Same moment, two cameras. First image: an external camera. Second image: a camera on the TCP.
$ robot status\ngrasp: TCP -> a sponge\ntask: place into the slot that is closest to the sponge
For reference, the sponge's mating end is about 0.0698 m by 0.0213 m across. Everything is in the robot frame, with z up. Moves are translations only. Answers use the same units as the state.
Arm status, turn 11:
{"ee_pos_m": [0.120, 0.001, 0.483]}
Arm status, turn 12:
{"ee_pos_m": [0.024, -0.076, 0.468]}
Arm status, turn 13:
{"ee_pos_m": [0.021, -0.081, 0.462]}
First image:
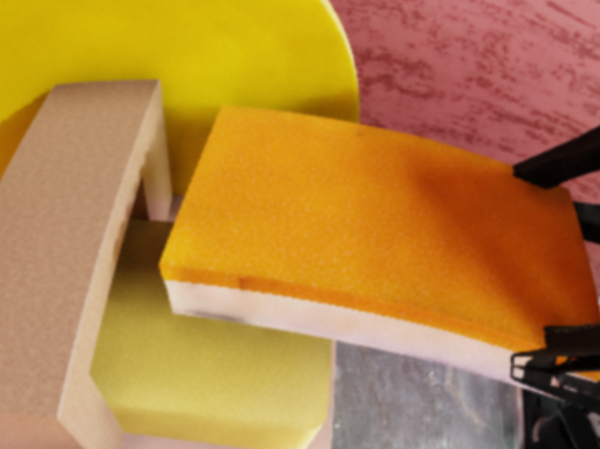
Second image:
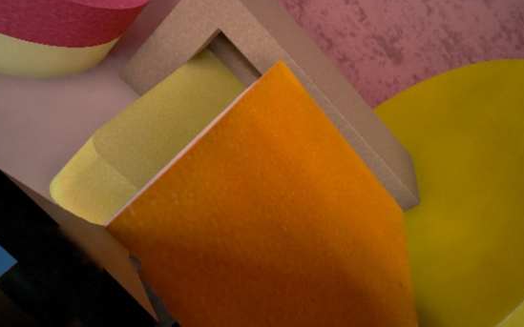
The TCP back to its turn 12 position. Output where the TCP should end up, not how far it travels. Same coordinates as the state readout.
[0.024, -0.076, 0.468]
